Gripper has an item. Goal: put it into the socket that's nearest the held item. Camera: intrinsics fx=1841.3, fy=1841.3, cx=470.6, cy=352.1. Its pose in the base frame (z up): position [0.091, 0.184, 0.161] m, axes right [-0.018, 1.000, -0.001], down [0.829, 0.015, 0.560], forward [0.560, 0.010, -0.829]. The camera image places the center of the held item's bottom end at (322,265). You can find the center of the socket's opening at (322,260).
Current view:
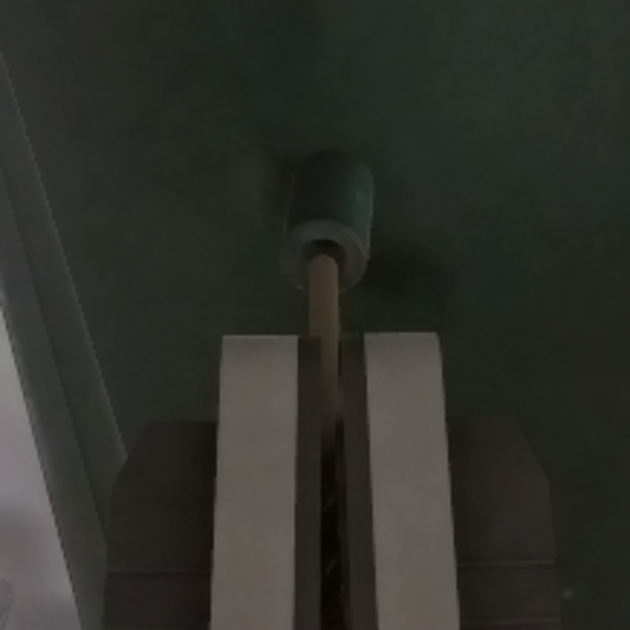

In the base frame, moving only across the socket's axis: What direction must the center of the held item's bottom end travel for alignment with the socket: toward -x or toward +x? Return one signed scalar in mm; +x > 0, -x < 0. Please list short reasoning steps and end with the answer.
Move to the right ≈ 0.0 mm, along [0.14, 0.99, 0.00]
Move further from the camera ≈ 1.6 mm, along [0.99, -0.14, 0.00]
x: 0.0 × 0.14 + 1.6 × 0.99 = 1.6 mm
So: 1.6
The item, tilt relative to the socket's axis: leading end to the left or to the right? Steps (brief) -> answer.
Leading end at (322,265)
30 mm back along its center line: (328,476)
If it were straight, that would be at (295,473)
The difference has a component of 32.6 px to the right
At about 13.34 px/mm, that's 32.6 / 13.34 = 2.4 mm
Its back end leans asin(2.4 / 30) = 5° that way, so its leading end points to the left
So: left
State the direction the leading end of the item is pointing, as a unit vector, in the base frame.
[-0.01, -0.08, -1.00]
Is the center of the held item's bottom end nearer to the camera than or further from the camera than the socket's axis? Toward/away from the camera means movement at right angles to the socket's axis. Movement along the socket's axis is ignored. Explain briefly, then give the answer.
Leading end at (322,265), socket at (322,260)
Gap along the axis ≈ 3.5 mm
Pushed straight in, it lands at (325,245)
Its miss has a component of 15.1 px nearer to the camera
Scale that way ≈ 9.46 px/mm
Offset = 15.1 / 9.46 = 1.6 mm
So: nearer
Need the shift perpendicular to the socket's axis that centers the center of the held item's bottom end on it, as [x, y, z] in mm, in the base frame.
[1.6, -0.3, 0.0]
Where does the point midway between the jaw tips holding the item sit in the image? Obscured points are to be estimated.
(328,481)
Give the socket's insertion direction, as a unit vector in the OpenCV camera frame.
[0.00, -0.56, 0.83]
